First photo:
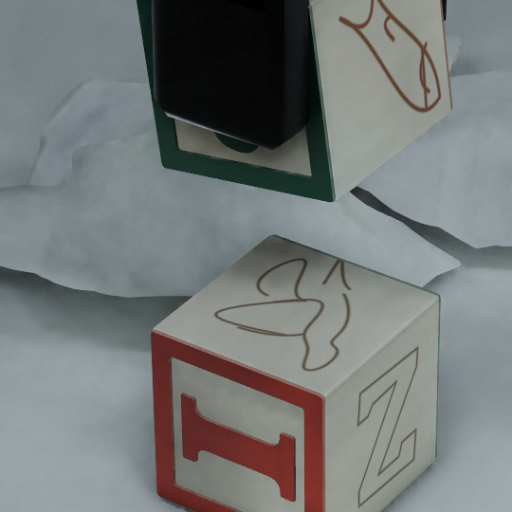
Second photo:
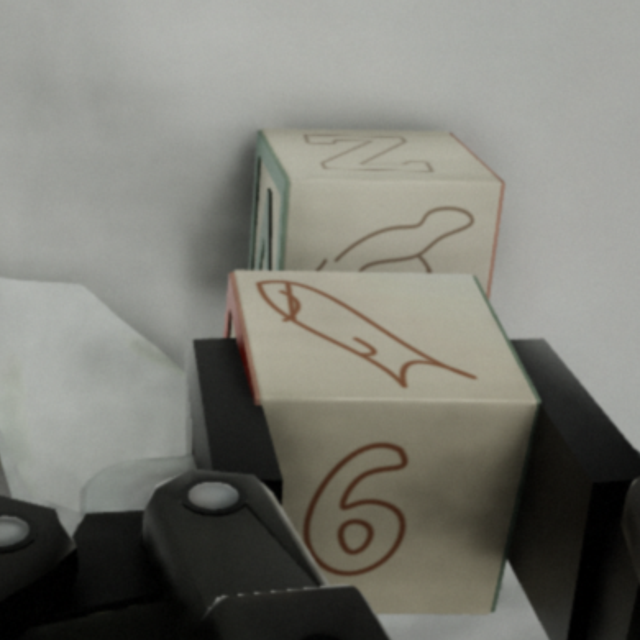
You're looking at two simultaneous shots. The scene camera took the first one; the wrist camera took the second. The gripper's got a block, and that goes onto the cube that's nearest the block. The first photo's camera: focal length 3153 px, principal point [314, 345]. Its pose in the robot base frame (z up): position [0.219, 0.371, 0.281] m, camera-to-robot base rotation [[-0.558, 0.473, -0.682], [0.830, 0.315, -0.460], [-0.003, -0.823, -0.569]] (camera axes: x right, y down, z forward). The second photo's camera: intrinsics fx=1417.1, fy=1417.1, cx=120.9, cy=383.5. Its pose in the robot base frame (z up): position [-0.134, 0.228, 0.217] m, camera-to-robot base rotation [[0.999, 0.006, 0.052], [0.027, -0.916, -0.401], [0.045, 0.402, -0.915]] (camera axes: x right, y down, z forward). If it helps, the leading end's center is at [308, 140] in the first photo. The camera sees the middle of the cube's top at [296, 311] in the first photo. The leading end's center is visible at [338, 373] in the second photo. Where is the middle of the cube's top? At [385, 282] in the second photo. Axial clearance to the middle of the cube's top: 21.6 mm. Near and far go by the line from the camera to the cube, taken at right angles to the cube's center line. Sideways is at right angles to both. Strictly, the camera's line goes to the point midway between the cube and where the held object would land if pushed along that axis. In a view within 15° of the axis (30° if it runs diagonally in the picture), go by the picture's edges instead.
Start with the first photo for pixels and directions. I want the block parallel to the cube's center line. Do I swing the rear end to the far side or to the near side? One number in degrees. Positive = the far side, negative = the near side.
-5
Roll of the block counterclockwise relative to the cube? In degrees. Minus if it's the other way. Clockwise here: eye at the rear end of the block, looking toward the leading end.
0
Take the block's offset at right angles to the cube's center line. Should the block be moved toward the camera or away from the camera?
toward the camera
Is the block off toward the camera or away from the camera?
away from the camera
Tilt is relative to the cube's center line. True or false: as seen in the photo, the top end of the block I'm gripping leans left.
True
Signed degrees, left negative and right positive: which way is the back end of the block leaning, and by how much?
-6°
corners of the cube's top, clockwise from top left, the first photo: [147, 329], [271, 231], [443, 293], [323, 397]
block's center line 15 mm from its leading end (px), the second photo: [359, 439]
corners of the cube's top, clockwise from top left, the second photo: [285, 177], [507, 180], [479, 380], [270, 378]
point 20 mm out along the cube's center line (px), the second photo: [419, 335]
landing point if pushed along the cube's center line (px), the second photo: [310, 313]
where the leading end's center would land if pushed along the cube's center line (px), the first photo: [309, 267]
